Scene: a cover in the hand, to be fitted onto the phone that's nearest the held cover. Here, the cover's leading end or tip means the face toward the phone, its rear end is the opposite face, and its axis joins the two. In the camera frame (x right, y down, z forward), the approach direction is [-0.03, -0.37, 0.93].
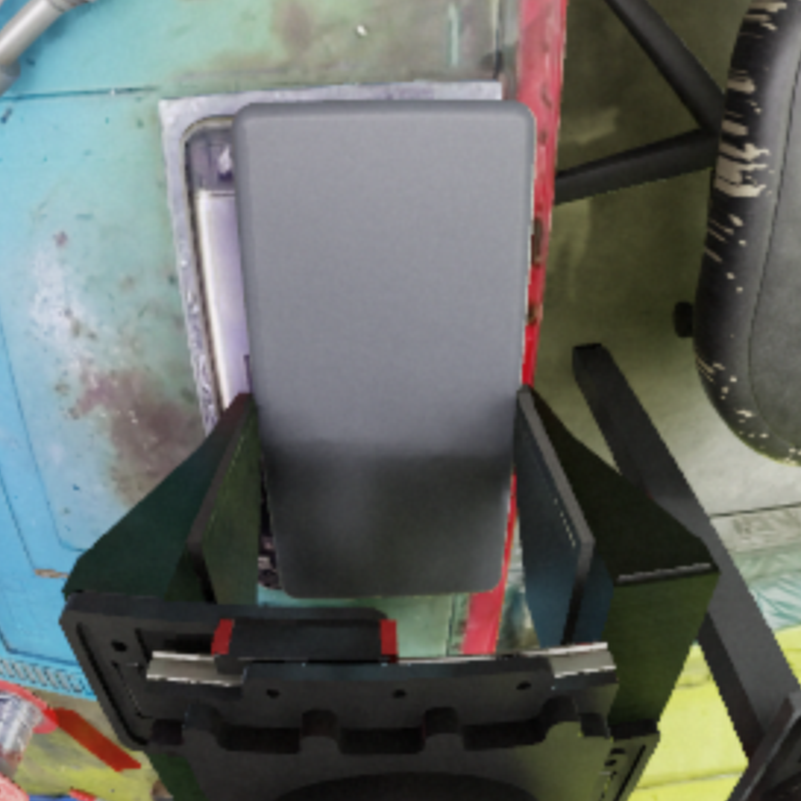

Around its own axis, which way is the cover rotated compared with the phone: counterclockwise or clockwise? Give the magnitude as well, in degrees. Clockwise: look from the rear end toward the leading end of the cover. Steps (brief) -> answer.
Across its leading end, its midline runs from (254, 396) to (520, 390)
Matched to the phone, that would run from (254, 398) to (520, 388)
So it's rolled about 1° clockwise
Answer: clockwise, 1°

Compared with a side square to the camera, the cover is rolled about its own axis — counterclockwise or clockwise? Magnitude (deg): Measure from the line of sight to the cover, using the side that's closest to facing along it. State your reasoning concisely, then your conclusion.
Across its leading end, its midline runs from (254, 396) to (520, 390)
Square to the camera, that would run from (254, 398) to (520, 388)
So it's rolled about 1° clockwise
Answer: clockwise, 1°

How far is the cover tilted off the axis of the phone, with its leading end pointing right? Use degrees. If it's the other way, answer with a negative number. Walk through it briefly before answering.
Leading end at (387, 395)
10 mm back along its center line: (388, 414)
If it were straight, that would be at (387, 414)
The difference has a component of 0.6 px right
At about 3.9 px/mm, that's 0.6 / 3.9 = 0.2 mm
Its rear end leans asin(0.2 / 10) = 1° that way, so its leading end points left
Answer: -1

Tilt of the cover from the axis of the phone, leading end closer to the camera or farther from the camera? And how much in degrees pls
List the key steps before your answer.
Leading end at (387, 395)
10 mm back along its center line: (388, 414)
If it were straight, that would be at (387, 414)
The difference has a component of 0.8 px closer to the camera
At about 3.28 px/mm, that's 0.8 / 3.28 = 0.2 mm
Its rear end leans asin(0.2 / 10) = 1° that way, so its leading end points farther from the camera
Answer: farther, 1°

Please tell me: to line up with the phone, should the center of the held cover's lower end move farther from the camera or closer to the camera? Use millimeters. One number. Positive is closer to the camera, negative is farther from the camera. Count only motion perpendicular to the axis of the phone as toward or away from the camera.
8.6

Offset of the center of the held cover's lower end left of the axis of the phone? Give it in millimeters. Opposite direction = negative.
-16.0
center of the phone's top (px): (331, 352)
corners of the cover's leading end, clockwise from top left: (230, 103), (536, 99), (500, 589), (282, 595)
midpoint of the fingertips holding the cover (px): (387, 428)
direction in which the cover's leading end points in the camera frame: [-0.05, -0.35, 0.94]
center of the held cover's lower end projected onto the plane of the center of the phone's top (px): (387, 384)
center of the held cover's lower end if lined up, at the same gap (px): (329, 362)
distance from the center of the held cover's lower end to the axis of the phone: 18.2 mm
